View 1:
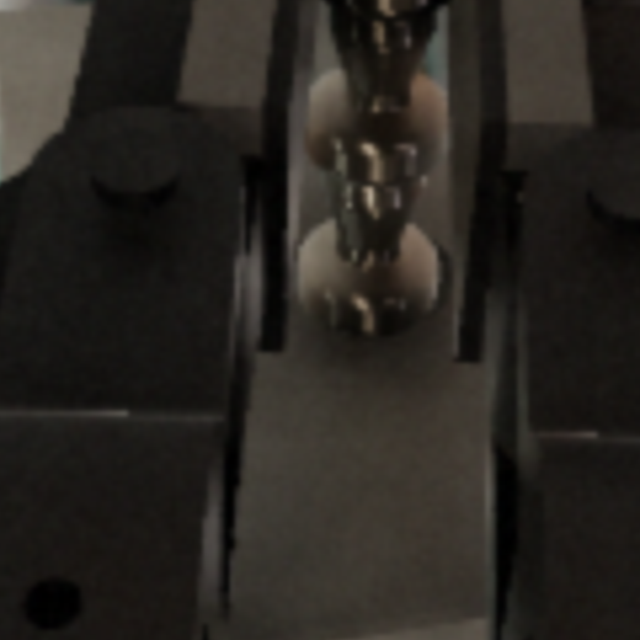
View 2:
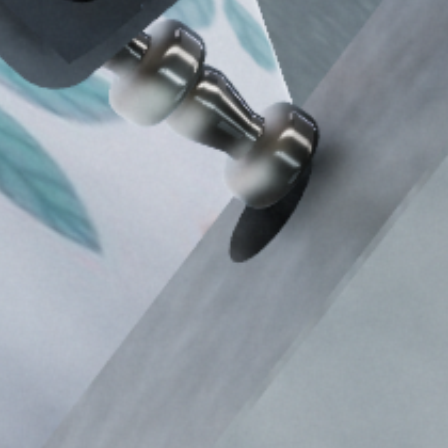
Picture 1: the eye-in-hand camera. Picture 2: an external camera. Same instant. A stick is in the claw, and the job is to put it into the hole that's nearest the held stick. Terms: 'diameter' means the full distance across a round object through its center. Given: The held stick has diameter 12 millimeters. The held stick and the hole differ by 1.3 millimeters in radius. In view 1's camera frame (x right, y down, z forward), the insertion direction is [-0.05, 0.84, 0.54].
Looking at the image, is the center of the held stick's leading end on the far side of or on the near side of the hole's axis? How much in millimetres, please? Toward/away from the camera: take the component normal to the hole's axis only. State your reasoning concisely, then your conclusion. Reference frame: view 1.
View 1: leading end at (366, 300), hole at (374, 274)
View 2: leading end at (290, 169), hole at (270, 206)
Let g be the gap along the axis, d the offset away from view 1's camera, and s the offset to the right in view 1
s ≈ -0.6 mm
In view 1 it looks -2.3 mm out along the axis: 0.77 g + 0.63 d = -2.3
In view 2 it looks -4.7 mm across the axis (down is positive): 0.92 d - 0.38 s = -4.7
Solving: g = 1.4 mm, d = -5.4 mm
So: 5.4 mm to the near side
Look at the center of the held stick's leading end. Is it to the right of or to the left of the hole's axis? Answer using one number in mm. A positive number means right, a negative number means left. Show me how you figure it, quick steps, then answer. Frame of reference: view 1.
Leading end at (366, 300), hole at (374, 274)
Gap along the axis ≈ 1.4 mm
Pushed straight in, it lands at (365, 313)
Its miss has a component of 7.3 px left
Scale that way ≈ 11.45 px/mm
Offset = 7.3 / 11.45 = 0.6 mm
So: -0.6
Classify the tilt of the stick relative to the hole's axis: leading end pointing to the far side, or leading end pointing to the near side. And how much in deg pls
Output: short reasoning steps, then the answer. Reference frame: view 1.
If it were straight, the stick would be seen about 50° from end-on
It's seen about 49° from end-on
Its rear end leans 50 - 49 = 1° to the near side, so its leading end points to the far side
So: 1° to the far side
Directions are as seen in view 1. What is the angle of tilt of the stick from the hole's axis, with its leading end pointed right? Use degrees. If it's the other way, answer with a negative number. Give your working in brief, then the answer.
Leading end at (366, 300)
20 mm back along its center line: (377, 109)
If it were straight, that would be at (374, 108)
The difference has a component of 3.0 px right
At about 12.46 px/mm, that's 3.0 / 12.46 = 0.2 mm
Its rear end leans asin(0.2 / 20) = 1° that way, so its leading end points left
So: -1
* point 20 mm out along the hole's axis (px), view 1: (382, 86)
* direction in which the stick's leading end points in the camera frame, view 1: [-0.06, 0.83, 0.55]
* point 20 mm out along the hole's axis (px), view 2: (126, 107)
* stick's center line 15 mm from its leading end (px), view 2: (183, 92)
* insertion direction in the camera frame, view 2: [0.77, 0.54, 0.33]
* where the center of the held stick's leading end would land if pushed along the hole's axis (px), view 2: (301, 176)
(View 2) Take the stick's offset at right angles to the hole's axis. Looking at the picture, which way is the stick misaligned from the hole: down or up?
Up
